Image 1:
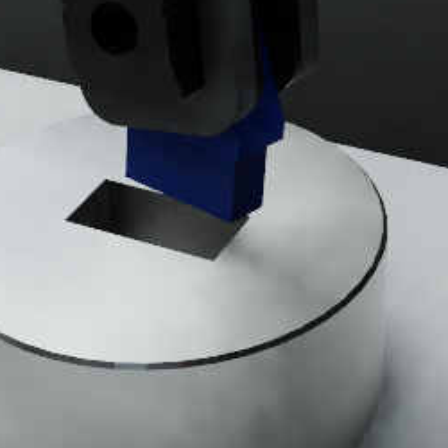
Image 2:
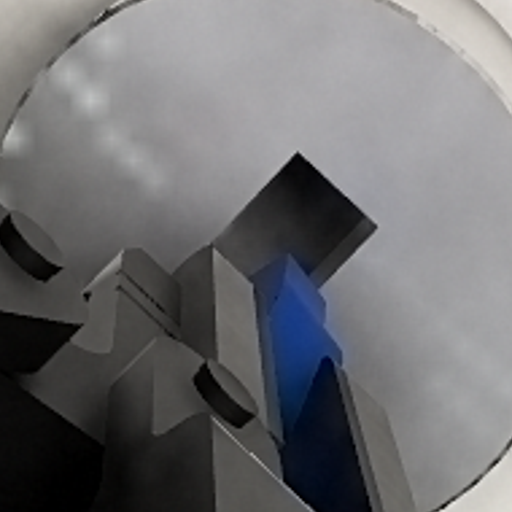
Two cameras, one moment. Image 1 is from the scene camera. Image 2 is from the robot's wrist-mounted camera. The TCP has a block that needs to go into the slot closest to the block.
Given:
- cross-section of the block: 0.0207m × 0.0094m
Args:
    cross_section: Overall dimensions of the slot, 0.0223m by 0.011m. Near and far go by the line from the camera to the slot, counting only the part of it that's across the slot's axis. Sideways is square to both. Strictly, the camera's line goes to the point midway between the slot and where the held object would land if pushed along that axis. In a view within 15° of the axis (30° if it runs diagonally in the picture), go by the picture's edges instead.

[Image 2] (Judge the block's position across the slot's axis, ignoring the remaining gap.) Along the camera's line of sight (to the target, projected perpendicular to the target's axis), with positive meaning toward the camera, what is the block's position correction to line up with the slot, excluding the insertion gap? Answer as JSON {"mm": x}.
{"mm": 5}
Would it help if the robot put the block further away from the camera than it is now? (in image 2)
No
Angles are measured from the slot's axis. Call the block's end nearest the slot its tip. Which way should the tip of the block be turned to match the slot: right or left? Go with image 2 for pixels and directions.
Right
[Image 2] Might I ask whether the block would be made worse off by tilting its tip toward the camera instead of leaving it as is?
Yes
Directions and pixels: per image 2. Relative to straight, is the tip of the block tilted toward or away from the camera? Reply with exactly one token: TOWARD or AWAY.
TOWARD
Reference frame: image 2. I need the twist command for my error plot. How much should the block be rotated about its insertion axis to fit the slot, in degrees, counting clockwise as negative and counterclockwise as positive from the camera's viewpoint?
13°
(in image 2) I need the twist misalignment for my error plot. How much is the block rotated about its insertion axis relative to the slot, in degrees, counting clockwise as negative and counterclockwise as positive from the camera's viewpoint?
-13°
